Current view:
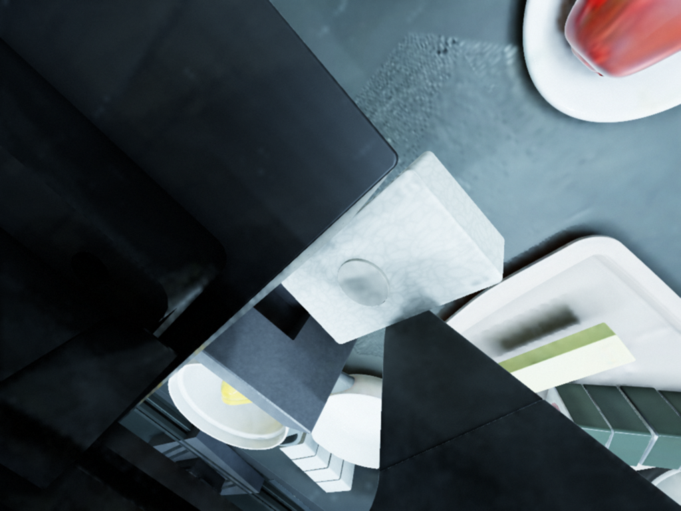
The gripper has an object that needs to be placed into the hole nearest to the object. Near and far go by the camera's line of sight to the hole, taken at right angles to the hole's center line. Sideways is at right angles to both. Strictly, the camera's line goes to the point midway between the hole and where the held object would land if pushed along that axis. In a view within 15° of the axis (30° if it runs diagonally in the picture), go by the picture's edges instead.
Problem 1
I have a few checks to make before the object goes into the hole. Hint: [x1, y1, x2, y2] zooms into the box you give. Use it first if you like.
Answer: [210, 90, 540, 420]
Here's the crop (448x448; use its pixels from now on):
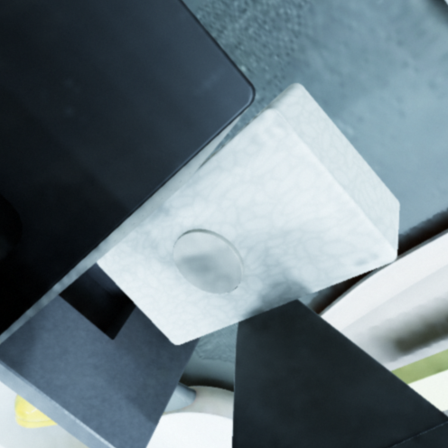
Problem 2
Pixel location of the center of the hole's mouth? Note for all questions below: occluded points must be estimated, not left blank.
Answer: (92, 287)
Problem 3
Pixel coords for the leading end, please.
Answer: (152, 283)
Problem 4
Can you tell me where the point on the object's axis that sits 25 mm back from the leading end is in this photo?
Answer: (199, 253)
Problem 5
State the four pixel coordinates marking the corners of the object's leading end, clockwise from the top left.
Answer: (93, 261), (131, 226), (202, 303), (174, 347)
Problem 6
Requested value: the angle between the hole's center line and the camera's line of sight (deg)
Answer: 25
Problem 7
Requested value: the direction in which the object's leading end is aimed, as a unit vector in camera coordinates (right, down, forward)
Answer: [-0.58, 0.45, 0.68]
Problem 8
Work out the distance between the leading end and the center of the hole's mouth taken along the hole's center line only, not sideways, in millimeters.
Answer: 33.4
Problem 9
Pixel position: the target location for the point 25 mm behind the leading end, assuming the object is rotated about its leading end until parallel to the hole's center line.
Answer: (196, 261)
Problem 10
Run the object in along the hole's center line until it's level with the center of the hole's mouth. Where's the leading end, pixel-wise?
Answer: (110, 304)
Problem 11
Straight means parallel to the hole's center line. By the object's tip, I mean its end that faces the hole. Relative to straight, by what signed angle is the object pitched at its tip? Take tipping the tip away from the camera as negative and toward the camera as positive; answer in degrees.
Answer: +6°
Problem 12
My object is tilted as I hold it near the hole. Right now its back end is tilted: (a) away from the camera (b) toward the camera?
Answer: a
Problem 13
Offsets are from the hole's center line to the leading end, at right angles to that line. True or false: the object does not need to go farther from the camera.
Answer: True
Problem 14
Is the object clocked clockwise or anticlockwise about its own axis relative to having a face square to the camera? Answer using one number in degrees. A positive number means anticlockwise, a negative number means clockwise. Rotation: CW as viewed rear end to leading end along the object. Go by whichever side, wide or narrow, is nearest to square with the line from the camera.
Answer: 15
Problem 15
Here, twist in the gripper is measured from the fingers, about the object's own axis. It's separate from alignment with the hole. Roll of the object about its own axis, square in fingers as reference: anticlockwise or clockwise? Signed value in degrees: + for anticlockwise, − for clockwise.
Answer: -5
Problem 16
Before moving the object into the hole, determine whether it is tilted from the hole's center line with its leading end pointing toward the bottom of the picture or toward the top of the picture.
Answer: down
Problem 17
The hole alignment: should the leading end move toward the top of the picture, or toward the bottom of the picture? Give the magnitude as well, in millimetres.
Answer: 9.0 mm up
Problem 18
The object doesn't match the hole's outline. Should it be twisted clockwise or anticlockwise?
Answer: anticlockwise
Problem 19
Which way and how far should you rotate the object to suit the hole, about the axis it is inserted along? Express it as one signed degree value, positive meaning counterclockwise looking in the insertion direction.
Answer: +7°
